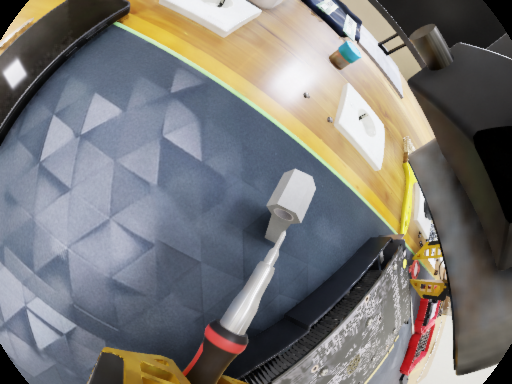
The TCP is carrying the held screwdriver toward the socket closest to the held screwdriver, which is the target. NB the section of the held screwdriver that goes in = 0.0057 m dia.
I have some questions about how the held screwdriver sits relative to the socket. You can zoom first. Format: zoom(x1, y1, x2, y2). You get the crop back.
zoom(240, 170, 360, 290)
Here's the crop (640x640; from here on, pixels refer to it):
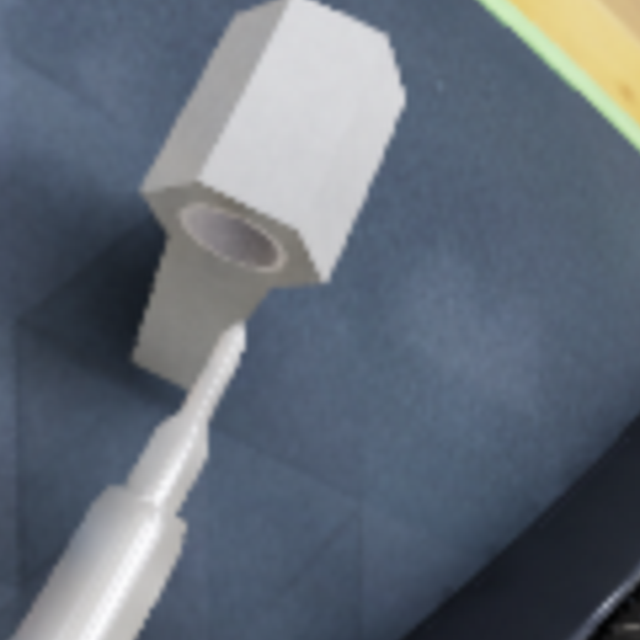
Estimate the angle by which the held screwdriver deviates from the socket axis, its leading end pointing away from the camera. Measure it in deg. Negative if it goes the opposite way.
0
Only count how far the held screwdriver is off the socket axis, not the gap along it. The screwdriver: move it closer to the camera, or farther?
Farther
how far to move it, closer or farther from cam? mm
farther, 5 mm
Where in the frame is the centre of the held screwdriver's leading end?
(243, 320)
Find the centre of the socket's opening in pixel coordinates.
(232, 238)
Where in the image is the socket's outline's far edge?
(224, 255)
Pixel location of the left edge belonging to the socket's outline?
(185, 216)
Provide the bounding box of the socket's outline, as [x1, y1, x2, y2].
[185, 209, 279, 266]
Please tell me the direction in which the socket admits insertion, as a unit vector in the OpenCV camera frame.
[0.46, -0.78, 0.41]
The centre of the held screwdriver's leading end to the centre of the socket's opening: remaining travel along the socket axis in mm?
7 mm
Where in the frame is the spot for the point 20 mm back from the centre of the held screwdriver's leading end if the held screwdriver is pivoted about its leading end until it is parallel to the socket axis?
(116, 568)
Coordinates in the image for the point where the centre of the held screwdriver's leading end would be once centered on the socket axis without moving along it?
(192, 317)
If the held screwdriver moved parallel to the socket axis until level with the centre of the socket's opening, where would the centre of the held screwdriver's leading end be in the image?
(283, 236)
